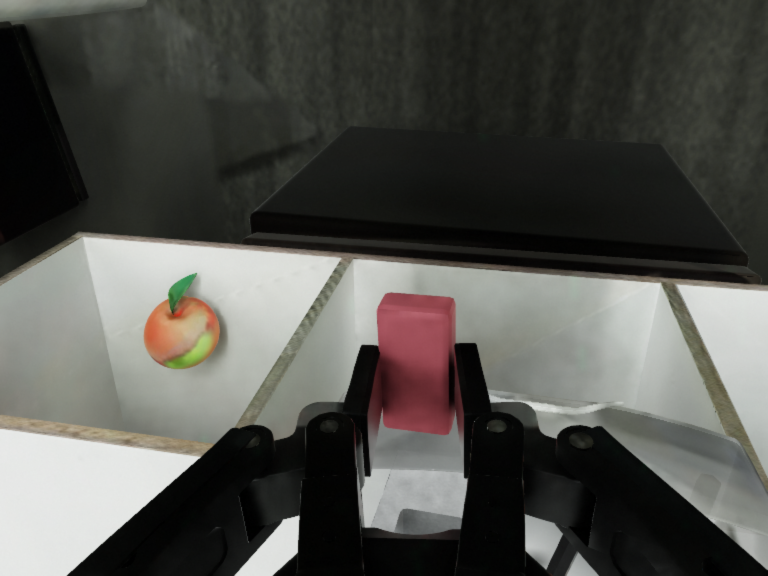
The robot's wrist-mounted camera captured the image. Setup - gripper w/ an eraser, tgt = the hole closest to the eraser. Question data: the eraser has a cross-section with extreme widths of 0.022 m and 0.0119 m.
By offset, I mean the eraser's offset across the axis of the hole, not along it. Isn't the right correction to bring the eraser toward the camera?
No
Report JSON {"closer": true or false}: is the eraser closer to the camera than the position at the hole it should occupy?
{"closer": true}
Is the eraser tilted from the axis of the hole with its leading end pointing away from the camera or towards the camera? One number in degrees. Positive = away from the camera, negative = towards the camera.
1
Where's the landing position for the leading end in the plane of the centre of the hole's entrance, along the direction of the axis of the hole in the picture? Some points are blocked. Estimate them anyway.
x=419, y=538
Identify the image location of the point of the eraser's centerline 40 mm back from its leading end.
x=416, y=313
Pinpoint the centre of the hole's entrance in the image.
x=429, y=527
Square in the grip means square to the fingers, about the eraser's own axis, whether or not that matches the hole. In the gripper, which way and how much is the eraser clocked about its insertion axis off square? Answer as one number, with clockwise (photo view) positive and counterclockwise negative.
11°
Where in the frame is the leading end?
x=419, y=422
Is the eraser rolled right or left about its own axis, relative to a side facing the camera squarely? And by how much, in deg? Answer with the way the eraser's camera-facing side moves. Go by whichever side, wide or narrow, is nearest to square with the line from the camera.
left, 13°
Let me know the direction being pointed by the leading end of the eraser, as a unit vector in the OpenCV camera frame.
[0.05, 0.89, 0.45]
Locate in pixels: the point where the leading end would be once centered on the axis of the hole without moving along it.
x=430, y=412
